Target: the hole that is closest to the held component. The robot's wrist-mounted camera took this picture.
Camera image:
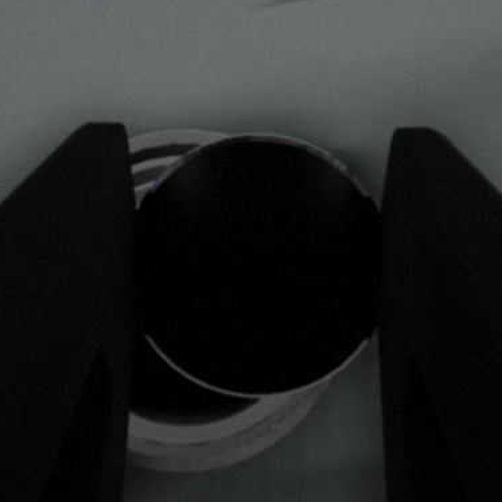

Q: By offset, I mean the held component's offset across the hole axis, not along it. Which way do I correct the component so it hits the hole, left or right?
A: left

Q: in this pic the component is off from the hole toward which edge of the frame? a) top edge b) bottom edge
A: a

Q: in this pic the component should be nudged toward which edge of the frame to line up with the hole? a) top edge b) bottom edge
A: b

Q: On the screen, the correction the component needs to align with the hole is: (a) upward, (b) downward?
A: (b) downward

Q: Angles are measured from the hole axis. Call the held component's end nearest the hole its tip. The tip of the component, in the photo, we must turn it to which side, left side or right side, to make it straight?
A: left

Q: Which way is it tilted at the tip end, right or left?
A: right
